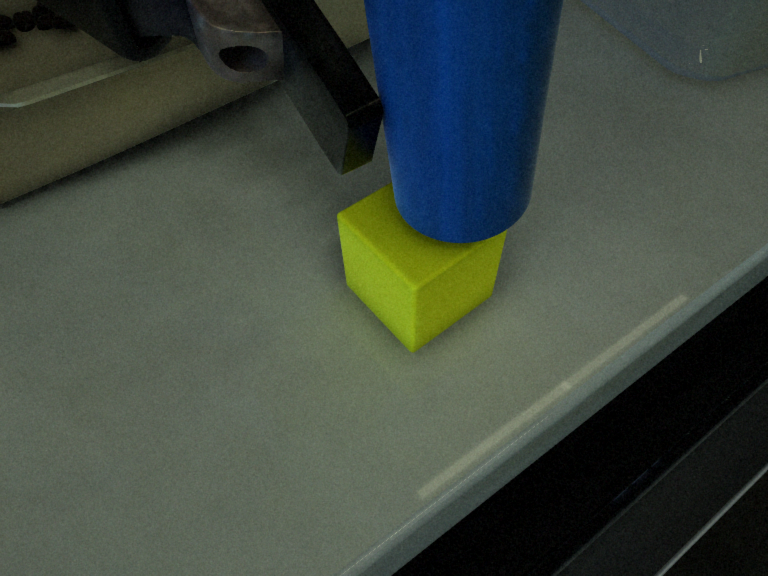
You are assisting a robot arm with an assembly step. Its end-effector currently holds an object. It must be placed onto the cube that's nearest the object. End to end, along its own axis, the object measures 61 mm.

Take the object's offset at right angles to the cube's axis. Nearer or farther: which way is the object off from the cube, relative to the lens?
Farther

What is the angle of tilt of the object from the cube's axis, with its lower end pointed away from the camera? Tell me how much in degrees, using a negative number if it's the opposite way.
4

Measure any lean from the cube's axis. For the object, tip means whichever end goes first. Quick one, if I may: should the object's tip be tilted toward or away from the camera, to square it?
Toward

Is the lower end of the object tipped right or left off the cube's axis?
Right

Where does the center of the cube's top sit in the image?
(421, 218)

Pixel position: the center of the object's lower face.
(462, 189)

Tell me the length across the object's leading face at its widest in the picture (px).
137

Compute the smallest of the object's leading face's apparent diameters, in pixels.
103

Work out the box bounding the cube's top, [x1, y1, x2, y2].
[333, 158, 511, 290]

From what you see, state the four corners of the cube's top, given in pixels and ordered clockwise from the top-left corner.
(333, 212), (427, 158), (511, 224), (414, 290)

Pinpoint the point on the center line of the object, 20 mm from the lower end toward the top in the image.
(460, 117)

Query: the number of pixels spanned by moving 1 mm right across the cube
4.5

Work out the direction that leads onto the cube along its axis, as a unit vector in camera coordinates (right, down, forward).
[0.02, 0.58, 0.81]

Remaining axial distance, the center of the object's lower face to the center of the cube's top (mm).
4.9 mm

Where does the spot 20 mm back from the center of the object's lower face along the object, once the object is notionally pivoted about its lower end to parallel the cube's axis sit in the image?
(472, 113)

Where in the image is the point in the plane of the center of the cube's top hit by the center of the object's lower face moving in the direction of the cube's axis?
(460, 205)
